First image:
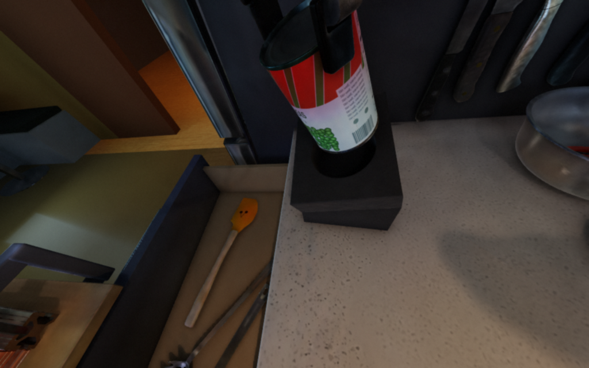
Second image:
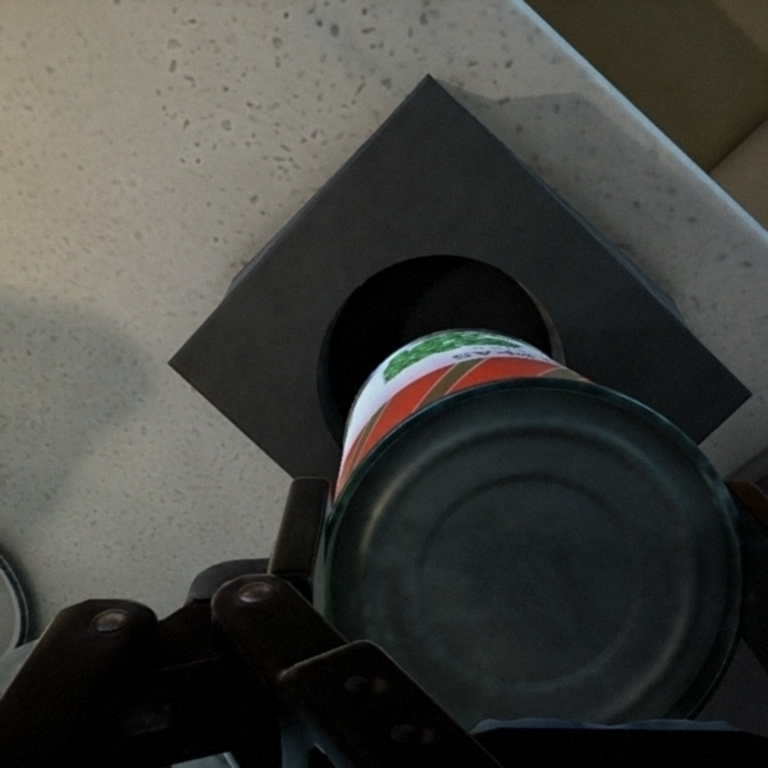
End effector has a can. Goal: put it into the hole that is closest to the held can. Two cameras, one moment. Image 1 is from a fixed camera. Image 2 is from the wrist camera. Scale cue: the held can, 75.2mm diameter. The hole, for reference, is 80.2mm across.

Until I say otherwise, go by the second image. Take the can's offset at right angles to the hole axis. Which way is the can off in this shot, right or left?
It's off to the right.
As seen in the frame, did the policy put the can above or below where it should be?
Below
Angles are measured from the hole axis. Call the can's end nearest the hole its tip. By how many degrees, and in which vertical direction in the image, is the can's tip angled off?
2° down
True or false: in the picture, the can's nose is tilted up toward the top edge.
False
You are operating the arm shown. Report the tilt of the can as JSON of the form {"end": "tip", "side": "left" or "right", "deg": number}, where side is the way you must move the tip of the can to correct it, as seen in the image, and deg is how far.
{"end": "tip", "side": "right", "deg": 3}
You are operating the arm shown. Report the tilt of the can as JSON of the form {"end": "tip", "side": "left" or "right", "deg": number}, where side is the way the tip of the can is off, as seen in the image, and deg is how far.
{"end": "tip", "side": "left", "deg": 3}
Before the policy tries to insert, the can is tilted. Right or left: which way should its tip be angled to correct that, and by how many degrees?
Right, 3 degrees
